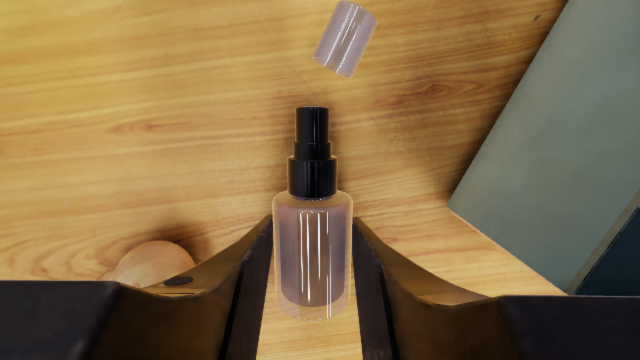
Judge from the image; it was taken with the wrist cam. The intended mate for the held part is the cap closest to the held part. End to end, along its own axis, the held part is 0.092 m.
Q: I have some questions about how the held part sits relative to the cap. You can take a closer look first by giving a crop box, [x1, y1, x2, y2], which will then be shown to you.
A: [170, 20, 390, 240]
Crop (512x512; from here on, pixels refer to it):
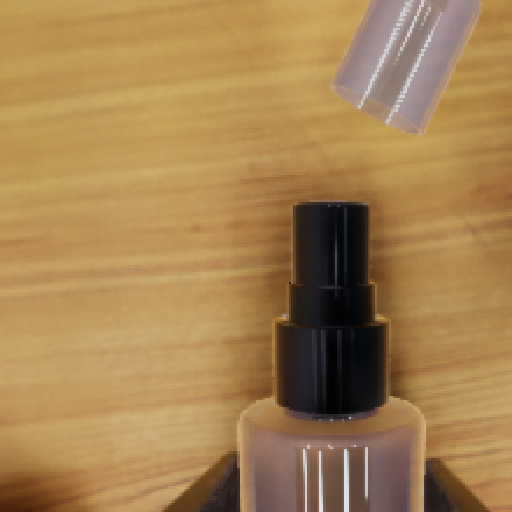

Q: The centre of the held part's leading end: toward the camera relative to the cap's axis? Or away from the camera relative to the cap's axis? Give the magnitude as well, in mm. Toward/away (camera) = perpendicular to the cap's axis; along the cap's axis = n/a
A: Hard to tell from this view: probably between 13.0 mm toward and 0.0 mm. I'd look again from closer, or from another side.

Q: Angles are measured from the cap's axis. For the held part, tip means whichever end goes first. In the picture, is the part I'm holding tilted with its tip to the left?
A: Yes

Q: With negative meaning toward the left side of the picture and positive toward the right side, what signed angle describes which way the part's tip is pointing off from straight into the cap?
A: -26°

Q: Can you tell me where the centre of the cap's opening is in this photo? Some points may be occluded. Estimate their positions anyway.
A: [376, 111]

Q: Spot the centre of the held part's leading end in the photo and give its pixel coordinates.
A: [330, 202]

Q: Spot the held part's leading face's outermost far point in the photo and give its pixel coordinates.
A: [330, 203]

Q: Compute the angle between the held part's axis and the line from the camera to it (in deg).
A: 89

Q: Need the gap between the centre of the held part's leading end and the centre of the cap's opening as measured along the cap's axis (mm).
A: 18.7

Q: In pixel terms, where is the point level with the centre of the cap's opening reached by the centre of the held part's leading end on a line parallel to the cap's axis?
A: [376, 106]
